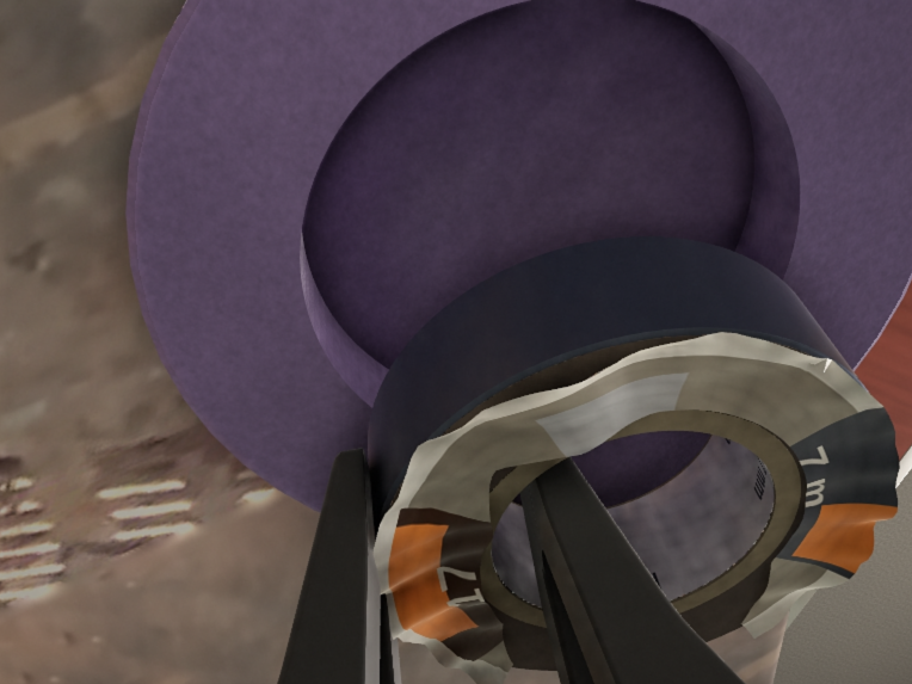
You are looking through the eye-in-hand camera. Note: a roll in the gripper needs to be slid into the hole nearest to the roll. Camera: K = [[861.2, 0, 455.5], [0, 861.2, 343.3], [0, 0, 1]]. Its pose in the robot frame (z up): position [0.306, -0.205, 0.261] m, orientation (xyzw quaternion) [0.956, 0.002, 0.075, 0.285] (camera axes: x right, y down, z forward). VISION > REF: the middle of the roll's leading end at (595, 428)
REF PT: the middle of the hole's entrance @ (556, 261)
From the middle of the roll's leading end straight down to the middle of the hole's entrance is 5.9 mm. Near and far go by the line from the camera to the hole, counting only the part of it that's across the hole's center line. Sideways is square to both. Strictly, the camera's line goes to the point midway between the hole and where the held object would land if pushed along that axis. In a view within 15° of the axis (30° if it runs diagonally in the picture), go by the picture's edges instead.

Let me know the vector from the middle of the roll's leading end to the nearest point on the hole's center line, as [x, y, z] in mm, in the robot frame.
[-6.5, 22.2, 0.0]
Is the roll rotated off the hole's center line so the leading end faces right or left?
Right
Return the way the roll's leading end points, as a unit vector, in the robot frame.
[0.00, 0.10, -0.99]
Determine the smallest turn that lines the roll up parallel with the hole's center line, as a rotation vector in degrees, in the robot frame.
[-6, 0, 0]
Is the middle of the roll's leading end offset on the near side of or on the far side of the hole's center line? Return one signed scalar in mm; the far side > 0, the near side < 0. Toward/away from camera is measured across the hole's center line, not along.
22.7
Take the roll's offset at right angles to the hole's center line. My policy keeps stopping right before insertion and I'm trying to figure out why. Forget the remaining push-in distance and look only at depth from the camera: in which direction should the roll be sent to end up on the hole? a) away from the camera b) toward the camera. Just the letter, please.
b
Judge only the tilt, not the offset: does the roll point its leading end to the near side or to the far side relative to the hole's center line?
Near side
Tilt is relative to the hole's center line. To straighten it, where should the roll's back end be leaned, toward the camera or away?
It should be leaned toward the camera.
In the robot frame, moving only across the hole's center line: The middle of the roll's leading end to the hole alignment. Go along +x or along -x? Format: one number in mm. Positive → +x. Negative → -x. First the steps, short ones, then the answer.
Move right ≈ 4.5 mm, along [0.89, 0.46, 0.00]
Move to the far side ≈ -22.7 mm, along [0.46, -0.89, 0.00]
x: 4.5 × 0.89 + -22.7 × 0.46 = -6.4 mm
=> -6.4
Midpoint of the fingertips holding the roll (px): (443, 458)
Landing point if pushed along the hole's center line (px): (583, 401)
